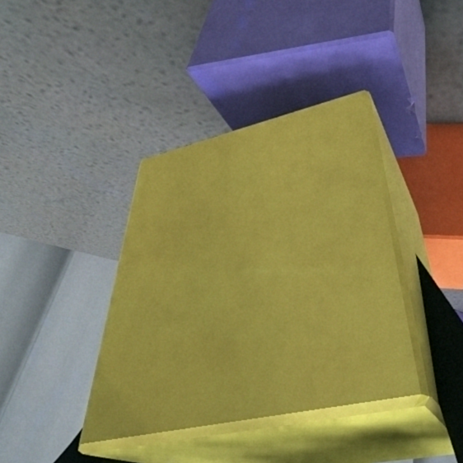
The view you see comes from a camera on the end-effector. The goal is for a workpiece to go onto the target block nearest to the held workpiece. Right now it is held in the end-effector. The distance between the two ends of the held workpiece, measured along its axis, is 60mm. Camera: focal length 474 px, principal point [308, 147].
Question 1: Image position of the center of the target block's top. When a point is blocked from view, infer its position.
[313, 116]
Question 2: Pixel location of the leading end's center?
[292, 187]
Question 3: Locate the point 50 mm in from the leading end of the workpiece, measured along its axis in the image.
[301, 395]
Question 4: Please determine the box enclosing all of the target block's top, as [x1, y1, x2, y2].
[182, 31, 427, 171]
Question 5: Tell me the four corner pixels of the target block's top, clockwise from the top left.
[182, 69], [393, 31], [427, 157], [260, 171]
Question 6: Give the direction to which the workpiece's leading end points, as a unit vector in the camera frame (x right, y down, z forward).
[-0.06, -0.77, 0.64]
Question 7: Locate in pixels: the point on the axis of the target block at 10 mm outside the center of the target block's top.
[308, 145]
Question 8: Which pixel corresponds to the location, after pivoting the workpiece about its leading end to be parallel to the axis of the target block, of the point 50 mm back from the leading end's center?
[256, 397]
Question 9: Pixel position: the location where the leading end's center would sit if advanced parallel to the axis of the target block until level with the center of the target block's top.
[303, 127]
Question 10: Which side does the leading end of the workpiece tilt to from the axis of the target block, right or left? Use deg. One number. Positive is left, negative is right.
10
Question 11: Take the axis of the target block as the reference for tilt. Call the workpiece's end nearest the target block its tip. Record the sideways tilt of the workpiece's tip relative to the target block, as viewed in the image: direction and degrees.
Left, 10°
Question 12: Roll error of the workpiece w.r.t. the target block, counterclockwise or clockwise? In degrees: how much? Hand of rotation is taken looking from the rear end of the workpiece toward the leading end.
counterclockwise, 1°
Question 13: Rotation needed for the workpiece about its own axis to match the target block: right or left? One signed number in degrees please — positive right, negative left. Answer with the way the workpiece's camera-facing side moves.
1
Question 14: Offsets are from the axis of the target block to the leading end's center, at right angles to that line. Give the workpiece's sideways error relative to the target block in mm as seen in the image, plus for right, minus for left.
-2 mm
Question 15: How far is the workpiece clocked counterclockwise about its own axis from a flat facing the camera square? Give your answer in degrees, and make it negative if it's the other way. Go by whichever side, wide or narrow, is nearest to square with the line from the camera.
21
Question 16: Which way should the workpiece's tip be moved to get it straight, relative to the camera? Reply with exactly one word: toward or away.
toward
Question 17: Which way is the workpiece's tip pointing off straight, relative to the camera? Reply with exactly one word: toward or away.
away
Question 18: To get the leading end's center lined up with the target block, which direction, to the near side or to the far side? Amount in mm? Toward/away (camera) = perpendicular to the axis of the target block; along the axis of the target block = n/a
near side, 6 mm
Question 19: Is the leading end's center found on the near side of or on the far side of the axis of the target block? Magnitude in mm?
far side, 6 mm
